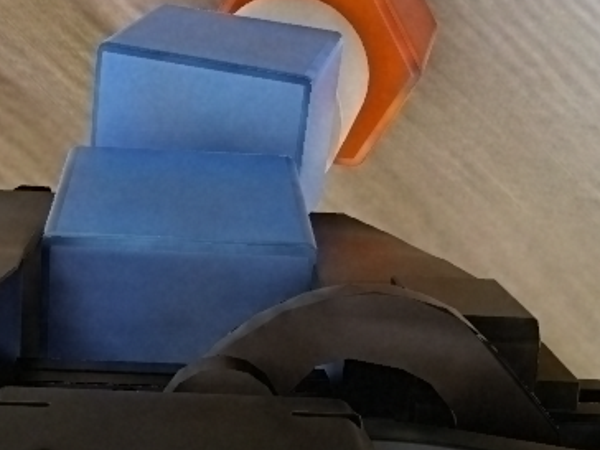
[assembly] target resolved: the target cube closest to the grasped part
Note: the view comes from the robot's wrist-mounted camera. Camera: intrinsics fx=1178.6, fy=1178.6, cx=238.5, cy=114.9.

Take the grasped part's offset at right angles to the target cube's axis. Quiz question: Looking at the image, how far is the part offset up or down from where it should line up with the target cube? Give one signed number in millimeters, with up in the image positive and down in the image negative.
-11 mm

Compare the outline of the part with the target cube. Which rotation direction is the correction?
Clockwise

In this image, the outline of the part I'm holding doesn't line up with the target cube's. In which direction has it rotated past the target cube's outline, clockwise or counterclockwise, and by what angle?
Counterclockwise, 3°.

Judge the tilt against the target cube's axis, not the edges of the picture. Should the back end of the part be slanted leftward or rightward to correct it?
It should be slanted leftward.
